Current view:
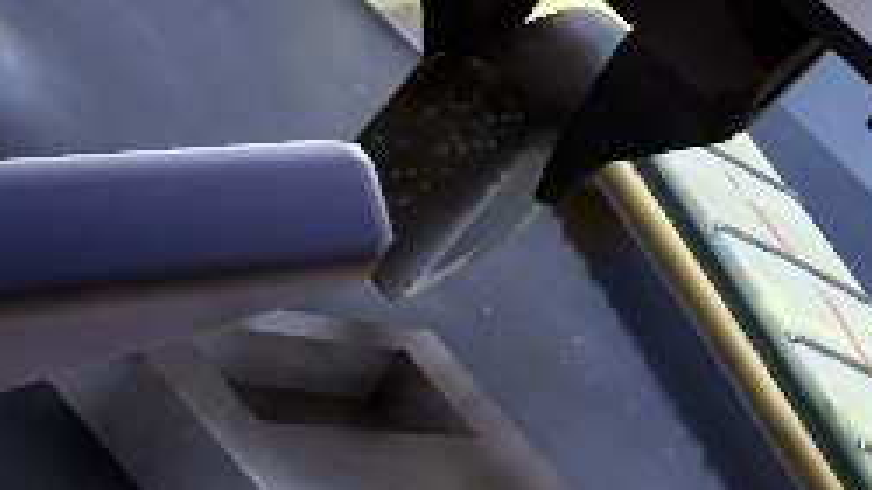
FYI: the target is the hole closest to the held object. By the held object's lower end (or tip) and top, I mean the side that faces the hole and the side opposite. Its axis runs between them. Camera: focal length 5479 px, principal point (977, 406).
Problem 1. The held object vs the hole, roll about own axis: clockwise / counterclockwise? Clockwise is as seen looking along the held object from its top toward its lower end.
Counterclockwise
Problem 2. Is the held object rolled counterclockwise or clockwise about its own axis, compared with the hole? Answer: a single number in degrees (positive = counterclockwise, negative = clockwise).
18.5
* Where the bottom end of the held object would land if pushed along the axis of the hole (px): (303, 357)
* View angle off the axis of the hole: 71.1°
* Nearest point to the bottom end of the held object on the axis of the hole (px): (444, 254)
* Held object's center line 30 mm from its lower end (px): (539, 78)
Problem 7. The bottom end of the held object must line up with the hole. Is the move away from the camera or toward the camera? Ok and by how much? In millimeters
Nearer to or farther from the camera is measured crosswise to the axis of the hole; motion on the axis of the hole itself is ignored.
Toward, 0.2 mm
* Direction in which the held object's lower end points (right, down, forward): [-0.64, 0.72, 0.27]
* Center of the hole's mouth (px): (334, 384)
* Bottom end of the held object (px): (412, 227)
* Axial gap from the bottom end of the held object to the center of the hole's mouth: 26.4 mm
